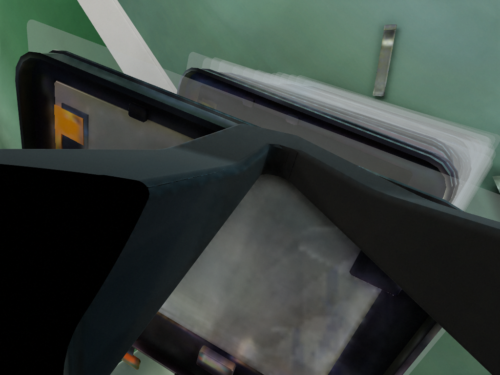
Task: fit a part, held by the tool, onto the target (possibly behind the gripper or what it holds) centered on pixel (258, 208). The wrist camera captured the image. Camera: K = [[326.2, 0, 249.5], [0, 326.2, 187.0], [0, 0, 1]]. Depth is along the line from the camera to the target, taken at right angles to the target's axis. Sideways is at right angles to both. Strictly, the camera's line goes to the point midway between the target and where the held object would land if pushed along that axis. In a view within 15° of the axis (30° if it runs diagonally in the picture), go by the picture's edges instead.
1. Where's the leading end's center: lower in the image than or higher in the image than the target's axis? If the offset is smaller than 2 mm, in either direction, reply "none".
lower
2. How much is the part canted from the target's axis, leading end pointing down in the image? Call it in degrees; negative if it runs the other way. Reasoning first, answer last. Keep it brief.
Leading end at [195, 256]
10 mm back along its center line: [175, 276]
If it were straight, that would be at [169, 269]
The difference has a component of 8.9 px down in the image
At about 3.63 px/mm, that's 8.9 / 3.63 = 2.5 mm
Its rear end leans asin(2.5 / 10) = 14° that way, so its leading end points up in the image
So: -14
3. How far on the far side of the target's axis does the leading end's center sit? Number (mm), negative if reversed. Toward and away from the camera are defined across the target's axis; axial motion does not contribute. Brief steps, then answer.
Leading end at [195, 256], target at [258, 208]
Gap along the axis ≈ 45.6 mm
Pushed straight on, it lands at [273, 217]
Its miss has a component of 10.1 px towards the camera
Scale that way ≈ 1.91 px/mm
Offset = 10.1 / 1.91 = 5.3 mm
So: -5.3
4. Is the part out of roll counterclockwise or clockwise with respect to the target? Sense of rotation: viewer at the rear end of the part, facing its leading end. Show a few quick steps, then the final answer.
Across its leading end, its midline runs from [38, 173] to [411, 371]
Matched to the target, that would run from [38, 178] to [415, 366]
So it's rolled about 2° clockwise
So: clockwise
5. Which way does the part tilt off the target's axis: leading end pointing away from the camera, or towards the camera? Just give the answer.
away
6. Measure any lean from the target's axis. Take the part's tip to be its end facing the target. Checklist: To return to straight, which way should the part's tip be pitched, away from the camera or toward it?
The tip should be pitched 5° toward the camera.
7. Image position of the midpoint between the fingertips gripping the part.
[223, 283]
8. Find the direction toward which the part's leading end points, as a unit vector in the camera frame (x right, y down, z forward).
[0.39, -0.37, 0.84]
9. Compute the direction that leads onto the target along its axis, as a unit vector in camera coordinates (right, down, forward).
[0.58, -0.19, 0.79]
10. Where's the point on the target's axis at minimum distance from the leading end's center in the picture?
[177, 242]
